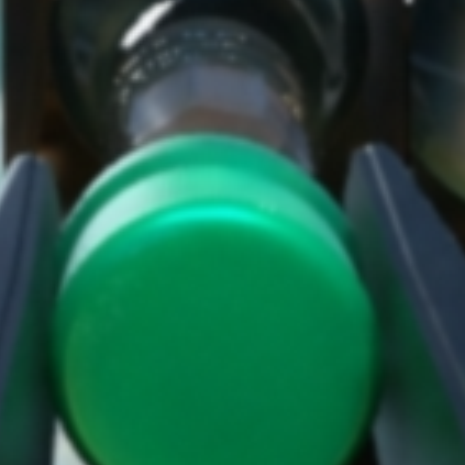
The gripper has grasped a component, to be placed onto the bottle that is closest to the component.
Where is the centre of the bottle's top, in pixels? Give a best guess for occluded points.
(213, 189)
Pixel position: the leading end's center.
(205, 279)
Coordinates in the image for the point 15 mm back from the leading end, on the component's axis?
(212, 347)
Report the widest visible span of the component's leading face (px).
300 px
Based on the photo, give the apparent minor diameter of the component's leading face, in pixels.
289 px
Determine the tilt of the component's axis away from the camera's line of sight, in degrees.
19 deg
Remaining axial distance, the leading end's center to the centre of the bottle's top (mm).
28.5 mm
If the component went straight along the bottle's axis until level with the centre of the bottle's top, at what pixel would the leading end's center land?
(203, 176)
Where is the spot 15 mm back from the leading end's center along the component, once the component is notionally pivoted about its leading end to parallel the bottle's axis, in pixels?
(207, 354)
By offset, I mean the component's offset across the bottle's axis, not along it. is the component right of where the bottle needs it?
no
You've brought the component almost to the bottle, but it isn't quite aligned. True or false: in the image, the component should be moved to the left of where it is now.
False
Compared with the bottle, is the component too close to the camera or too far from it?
Too close
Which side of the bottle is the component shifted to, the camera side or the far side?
The camera side, 1.5 mm.
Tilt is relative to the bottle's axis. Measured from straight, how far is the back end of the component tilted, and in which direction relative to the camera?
2°, toward the camera
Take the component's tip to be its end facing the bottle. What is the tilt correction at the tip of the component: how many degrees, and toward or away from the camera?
2° toward the camera
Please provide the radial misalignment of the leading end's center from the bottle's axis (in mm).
1.8 mm
